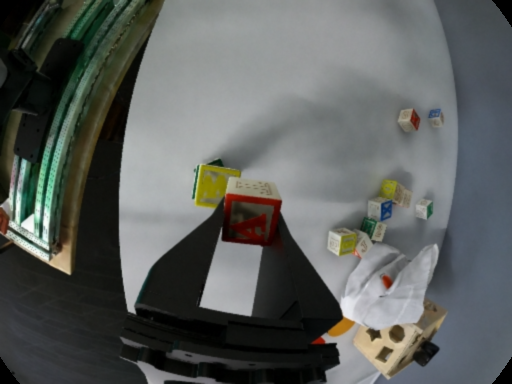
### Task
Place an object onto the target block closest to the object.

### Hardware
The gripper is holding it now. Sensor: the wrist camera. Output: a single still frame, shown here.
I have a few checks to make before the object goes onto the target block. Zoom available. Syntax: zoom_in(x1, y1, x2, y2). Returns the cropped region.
zoom_in(160, 130, 300, 270)
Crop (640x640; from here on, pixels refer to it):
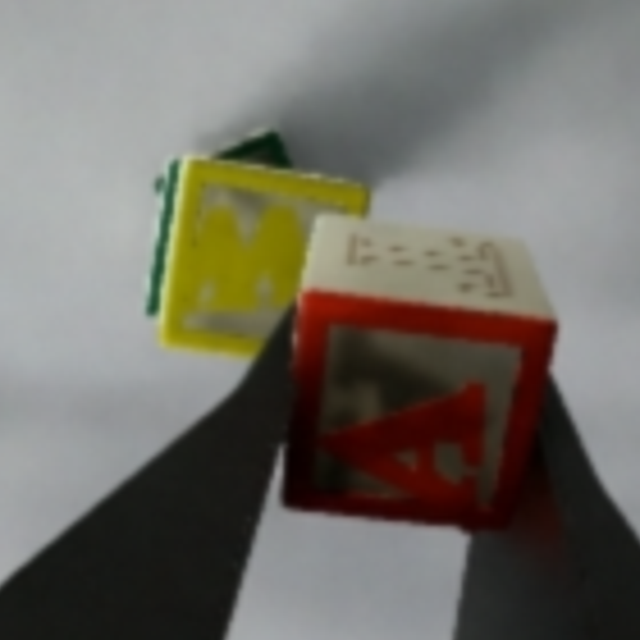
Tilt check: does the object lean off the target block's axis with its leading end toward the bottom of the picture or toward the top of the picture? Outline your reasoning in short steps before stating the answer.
Leading end at (408, 321)
30 mm back along its center line: (414, 420)
If it were straight, that would be at (471, 367)
The difference has a component of 52.0 px toward the bottom of the picture
At about 8.19 px/mm, that's 52.0 / 8.19 = 6.3 mm
Its back end leans asin(6.3 / 30) = 12° that way, so its leading end points toward the top of the picture
So: up
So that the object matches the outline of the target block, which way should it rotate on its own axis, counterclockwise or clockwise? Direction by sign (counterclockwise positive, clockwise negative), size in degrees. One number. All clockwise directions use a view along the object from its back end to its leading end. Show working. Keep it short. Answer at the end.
Across its leading end, its midline runs from (306, 308) to (509, 332)
Matched to the target block, that would run from (307, 302) to (507, 339)
So it's rolled about 4° counterclockwise
So: -4
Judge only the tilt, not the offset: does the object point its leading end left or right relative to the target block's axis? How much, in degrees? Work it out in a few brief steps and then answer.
Leading end at (408, 321)
30 mm back along its center line: (414, 420)
If it were straight, that would be at (471, 367)
The difference has a component of 53.9 px left
At about 8.18 px/mm, that's 53.9 / 8.18 = 6.6 mm
Its back end leans asin(6.6 / 30) = 13° that way, so its leading end points right
So: right, 13 degrees
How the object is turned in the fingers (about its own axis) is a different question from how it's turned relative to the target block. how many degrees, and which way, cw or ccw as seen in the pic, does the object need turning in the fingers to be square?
9° cw
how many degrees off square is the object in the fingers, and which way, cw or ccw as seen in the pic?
9° ccw
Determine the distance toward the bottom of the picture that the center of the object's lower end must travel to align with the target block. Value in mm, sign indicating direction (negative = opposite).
-7.0
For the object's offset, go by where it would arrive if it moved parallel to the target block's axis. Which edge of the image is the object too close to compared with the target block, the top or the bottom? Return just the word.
bottom
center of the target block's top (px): (265, 266)
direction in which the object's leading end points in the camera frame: [-0.05, -0.36, 0.93]
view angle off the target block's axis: 9 degrees
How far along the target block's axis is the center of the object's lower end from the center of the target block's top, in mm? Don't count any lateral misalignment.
Can't tell exactly from nearly end-on: about 9 to 25 mm. A side view would settle it.
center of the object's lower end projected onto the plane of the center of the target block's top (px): (387, 305)
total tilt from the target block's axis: 18 degrees
